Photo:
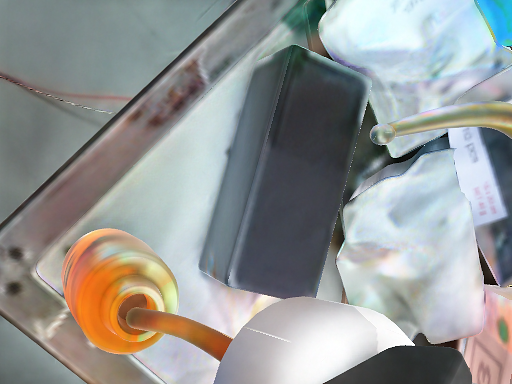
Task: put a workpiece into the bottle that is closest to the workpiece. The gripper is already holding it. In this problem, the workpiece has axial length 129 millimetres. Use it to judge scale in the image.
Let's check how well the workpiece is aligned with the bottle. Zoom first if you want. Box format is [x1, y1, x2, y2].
[80, 260, 190, 370]
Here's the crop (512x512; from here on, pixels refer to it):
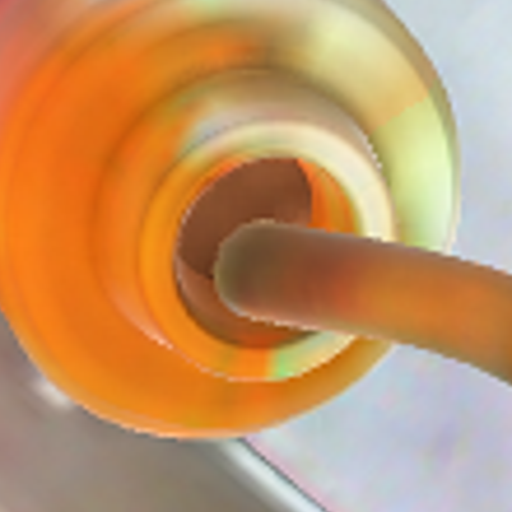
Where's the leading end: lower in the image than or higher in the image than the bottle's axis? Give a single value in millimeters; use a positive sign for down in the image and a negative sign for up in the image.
-3.4
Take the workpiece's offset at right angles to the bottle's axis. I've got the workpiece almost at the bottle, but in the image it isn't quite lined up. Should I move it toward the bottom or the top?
bottom
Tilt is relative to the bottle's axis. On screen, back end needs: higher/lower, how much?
Lower, 4°
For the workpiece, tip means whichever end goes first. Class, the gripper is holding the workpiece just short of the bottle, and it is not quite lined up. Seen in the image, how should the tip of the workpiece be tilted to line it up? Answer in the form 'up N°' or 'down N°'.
up 4°
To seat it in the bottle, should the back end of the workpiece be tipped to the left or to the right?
left
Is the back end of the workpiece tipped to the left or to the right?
right
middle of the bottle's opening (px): (271, 251)
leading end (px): (256, 267)
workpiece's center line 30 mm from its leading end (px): (426, 338)
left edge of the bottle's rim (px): (174, 260)
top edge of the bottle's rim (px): (270, 157)
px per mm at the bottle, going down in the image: 12.7
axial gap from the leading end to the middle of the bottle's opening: 17.5 mm
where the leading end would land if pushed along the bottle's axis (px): (218, 213)
